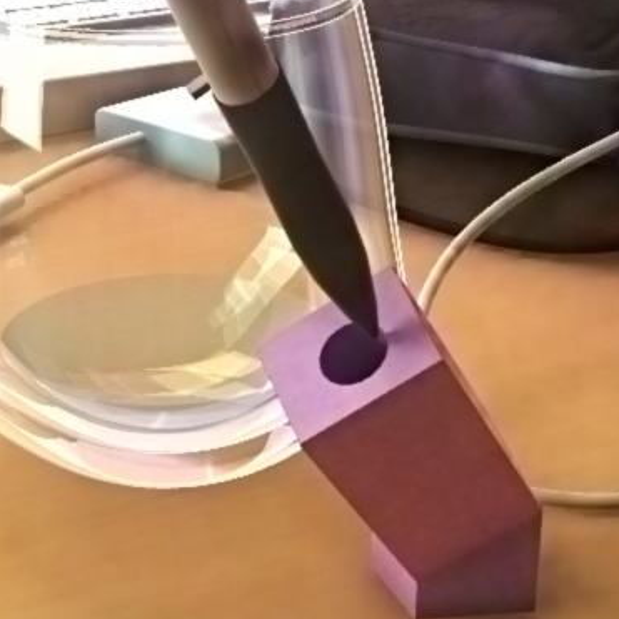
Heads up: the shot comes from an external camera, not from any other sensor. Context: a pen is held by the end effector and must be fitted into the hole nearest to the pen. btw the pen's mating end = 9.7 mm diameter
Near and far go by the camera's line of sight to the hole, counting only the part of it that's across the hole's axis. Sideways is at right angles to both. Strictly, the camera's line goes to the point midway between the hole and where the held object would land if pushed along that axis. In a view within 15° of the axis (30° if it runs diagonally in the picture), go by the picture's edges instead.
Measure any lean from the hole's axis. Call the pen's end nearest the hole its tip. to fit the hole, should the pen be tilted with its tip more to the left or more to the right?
right

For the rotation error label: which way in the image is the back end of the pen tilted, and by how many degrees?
Right, 6.1°

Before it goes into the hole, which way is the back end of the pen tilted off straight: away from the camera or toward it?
The back end is tilted 5.5° away from the camera.

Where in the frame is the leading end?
(374, 334)

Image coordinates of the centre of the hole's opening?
(353, 352)

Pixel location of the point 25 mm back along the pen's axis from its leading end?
(316, 219)

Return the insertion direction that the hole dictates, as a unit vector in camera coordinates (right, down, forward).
[0.38, 0.43, 0.82]

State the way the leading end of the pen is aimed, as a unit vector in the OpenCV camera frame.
[0.33, 0.55, 0.77]

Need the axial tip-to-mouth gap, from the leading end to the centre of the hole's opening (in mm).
2

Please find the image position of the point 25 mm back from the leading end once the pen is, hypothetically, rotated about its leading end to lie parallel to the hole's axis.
(307, 239)

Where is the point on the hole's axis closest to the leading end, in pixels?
(349, 347)

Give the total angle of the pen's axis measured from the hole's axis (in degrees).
8.3

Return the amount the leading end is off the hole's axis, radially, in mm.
4
